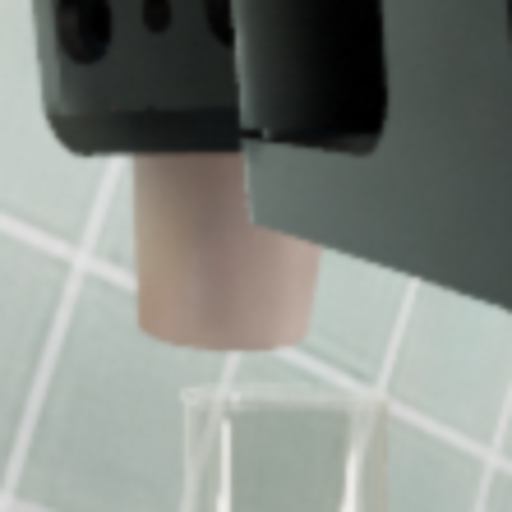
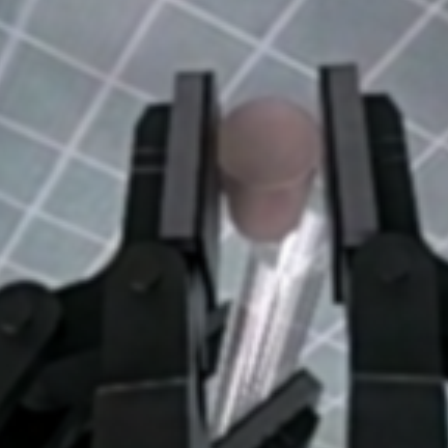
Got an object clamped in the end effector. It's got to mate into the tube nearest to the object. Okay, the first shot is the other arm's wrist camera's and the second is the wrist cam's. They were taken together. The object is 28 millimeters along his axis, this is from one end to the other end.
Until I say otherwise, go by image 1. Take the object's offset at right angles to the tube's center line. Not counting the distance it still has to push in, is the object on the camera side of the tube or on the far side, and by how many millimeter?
On the camera side, 3 mm.

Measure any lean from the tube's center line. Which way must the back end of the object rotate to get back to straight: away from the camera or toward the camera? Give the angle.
Away from the camera, 13°

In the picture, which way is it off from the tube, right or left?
left

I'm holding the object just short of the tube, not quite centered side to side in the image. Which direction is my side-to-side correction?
Rightward.

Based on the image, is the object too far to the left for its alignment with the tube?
Yes

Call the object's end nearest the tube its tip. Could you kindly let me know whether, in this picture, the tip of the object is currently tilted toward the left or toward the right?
The tip is tilted toward the left.
